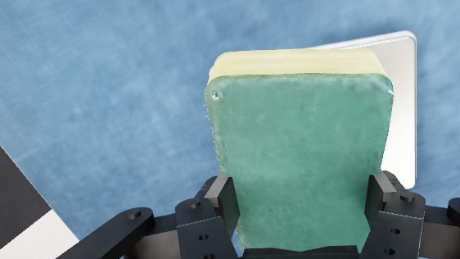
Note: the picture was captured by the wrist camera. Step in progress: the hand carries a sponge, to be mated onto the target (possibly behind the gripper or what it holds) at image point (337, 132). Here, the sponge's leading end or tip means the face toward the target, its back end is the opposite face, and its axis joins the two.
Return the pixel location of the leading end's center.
(299, 157)
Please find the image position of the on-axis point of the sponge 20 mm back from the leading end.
(298, 182)
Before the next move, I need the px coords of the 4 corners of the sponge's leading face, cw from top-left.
(209, 50), (380, 46), (358, 227), (247, 228)
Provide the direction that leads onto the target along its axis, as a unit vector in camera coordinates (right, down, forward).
[0.02, -0.46, 0.89]
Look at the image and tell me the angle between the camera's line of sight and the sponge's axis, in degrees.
35.6
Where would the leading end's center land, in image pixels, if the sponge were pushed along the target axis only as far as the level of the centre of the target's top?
(301, 130)
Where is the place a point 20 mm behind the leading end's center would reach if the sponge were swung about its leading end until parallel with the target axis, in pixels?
(298, 176)
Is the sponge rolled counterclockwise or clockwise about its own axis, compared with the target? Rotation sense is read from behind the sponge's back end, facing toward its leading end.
clockwise
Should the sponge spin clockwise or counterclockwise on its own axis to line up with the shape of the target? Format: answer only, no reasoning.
counterclockwise
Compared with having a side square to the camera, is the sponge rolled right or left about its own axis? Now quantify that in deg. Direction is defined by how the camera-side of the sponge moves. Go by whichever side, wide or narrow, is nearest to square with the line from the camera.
4.0 degrees left
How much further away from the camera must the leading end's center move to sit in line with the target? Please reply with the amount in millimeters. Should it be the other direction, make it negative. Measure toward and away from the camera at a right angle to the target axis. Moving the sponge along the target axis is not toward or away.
+3.8
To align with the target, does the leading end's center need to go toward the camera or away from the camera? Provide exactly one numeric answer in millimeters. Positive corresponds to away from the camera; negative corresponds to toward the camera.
+3.8
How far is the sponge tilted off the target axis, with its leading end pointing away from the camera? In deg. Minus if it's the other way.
-9.7
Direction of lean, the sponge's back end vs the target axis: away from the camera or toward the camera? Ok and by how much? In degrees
9.7 degrees away
